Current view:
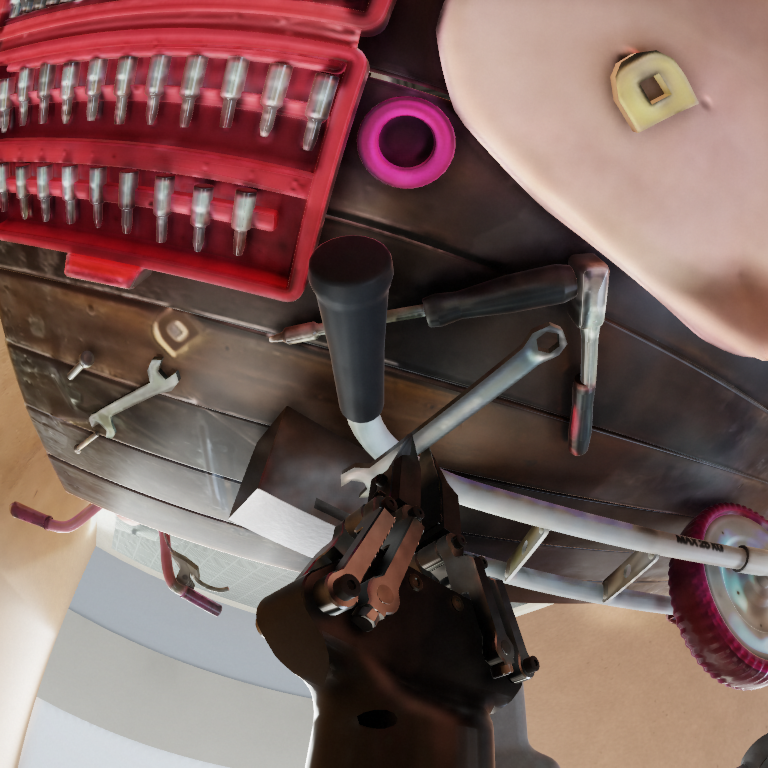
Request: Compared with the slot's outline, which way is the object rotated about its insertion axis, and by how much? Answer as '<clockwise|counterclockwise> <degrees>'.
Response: clockwise 7

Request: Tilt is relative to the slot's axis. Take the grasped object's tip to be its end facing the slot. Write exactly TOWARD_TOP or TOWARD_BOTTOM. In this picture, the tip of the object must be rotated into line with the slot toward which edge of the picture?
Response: TOWARD_BOTTOM

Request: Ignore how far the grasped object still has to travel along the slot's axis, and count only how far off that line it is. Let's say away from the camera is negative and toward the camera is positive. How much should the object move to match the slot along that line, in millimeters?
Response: +7.8 mm

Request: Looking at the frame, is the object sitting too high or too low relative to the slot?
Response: Too high

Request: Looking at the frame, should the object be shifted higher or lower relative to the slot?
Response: Lower
